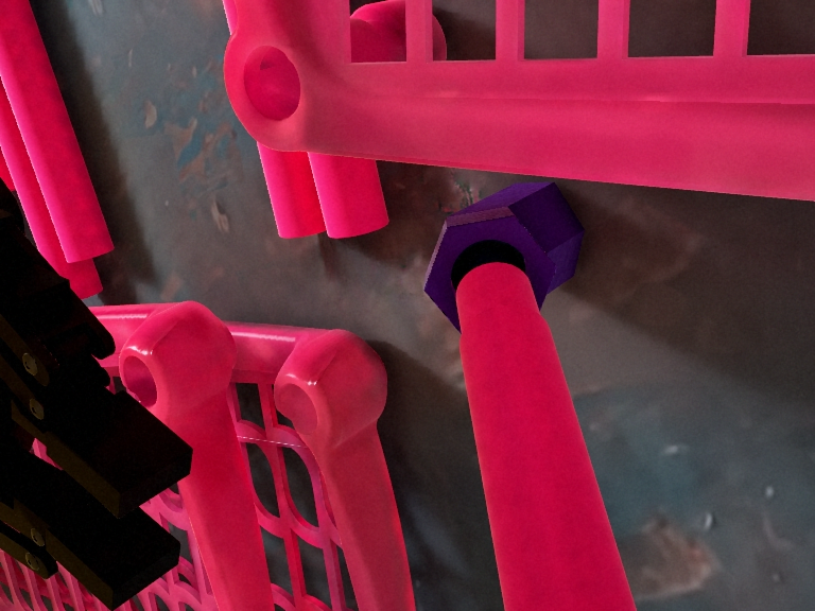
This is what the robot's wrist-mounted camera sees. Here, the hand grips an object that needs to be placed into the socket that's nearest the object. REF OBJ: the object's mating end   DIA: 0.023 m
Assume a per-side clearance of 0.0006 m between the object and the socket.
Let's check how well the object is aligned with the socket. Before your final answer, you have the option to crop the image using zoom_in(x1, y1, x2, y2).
zoom_in(330, 180, 620, 470)
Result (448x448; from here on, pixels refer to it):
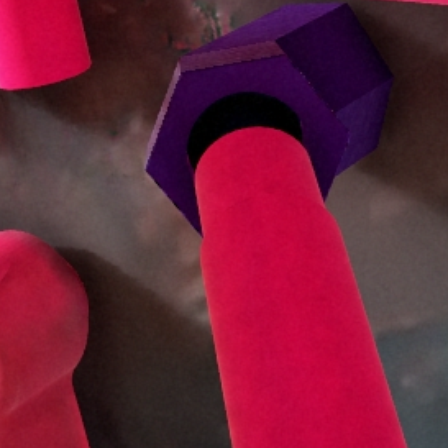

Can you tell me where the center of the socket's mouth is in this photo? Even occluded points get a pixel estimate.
[247, 152]

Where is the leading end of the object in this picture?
[252, 174]

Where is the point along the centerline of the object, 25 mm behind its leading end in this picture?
[271, 252]

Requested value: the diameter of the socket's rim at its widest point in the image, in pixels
123

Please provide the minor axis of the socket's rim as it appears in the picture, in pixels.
120

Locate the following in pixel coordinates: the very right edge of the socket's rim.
[309, 153]

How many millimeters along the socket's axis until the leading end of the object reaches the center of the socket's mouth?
Can't tell exactly from nearly end-on: probably 3 to 33 mm. A look from the side would help.

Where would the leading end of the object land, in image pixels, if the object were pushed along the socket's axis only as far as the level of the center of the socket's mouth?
[250, 167]

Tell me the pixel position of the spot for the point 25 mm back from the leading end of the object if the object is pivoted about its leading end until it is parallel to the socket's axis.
[260, 198]

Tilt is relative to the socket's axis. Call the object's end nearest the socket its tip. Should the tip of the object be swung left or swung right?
It should be swung right.

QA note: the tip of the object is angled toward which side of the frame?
Left

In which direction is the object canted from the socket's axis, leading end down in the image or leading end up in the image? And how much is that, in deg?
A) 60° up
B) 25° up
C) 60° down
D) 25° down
B

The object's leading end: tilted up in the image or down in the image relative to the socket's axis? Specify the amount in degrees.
25° up

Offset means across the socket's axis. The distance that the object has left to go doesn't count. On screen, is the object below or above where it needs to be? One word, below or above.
below

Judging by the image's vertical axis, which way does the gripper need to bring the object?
Up

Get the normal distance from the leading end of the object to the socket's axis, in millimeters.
3.1
